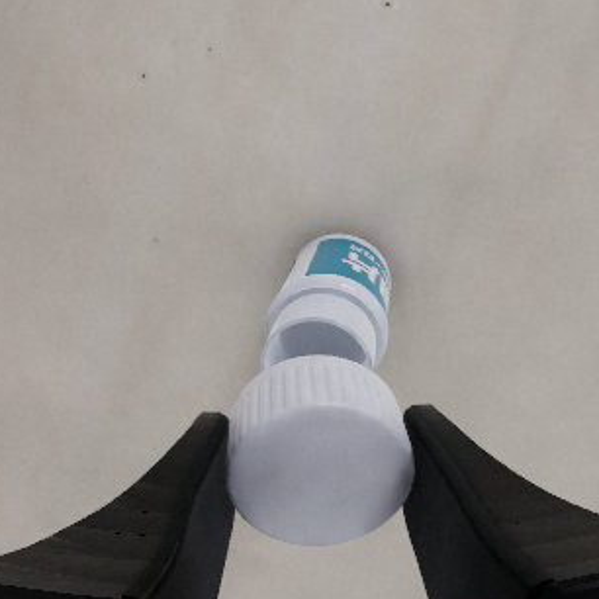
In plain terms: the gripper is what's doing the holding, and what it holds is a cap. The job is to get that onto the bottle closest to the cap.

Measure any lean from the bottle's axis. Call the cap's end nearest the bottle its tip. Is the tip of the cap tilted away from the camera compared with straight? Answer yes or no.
yes
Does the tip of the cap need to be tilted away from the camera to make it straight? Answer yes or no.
no
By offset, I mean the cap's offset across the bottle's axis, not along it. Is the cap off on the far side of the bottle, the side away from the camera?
No
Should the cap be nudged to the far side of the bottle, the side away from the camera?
Yes
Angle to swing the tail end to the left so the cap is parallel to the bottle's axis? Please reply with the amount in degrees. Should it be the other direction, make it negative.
11.3
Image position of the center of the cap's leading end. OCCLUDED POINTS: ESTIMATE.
(315, 429)
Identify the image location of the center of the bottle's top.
(316, 369)
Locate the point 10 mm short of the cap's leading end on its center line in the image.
(318, 457)
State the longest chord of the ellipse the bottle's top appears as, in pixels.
114
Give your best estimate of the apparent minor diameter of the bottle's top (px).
98
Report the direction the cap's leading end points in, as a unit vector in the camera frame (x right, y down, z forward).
[-0.05, -0.34, 0.94]
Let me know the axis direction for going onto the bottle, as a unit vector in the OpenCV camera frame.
[0.16, -0.34, 0.93]
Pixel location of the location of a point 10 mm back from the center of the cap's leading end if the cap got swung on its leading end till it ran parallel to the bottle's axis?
(308, 457)
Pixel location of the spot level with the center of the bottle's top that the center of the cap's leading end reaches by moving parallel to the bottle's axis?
(334, 348)
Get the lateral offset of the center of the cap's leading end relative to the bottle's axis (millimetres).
8.2
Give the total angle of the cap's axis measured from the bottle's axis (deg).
11.7
